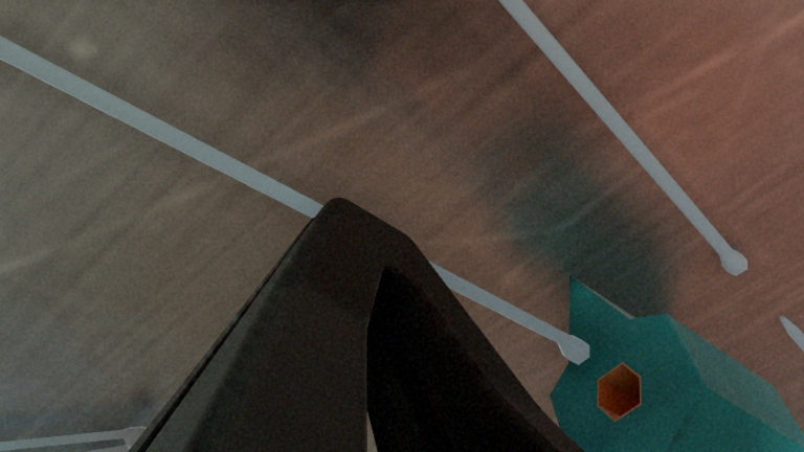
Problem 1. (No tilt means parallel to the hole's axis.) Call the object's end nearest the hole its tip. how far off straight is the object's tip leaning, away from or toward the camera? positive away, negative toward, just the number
+4°
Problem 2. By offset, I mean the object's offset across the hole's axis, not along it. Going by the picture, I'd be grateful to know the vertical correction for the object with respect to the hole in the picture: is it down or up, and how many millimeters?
Down, 2.8 mm
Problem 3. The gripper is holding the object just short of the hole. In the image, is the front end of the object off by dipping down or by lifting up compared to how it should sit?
up
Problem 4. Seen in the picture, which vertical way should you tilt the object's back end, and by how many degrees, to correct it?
Up, 2°
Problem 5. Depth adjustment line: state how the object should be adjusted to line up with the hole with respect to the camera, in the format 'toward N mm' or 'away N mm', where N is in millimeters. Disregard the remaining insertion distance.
toward 7.7 mm
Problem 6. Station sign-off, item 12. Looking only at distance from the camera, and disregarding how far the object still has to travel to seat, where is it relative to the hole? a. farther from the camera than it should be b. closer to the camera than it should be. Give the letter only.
a
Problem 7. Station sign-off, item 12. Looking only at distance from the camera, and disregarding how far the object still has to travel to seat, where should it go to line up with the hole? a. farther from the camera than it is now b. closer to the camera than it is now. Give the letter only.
b
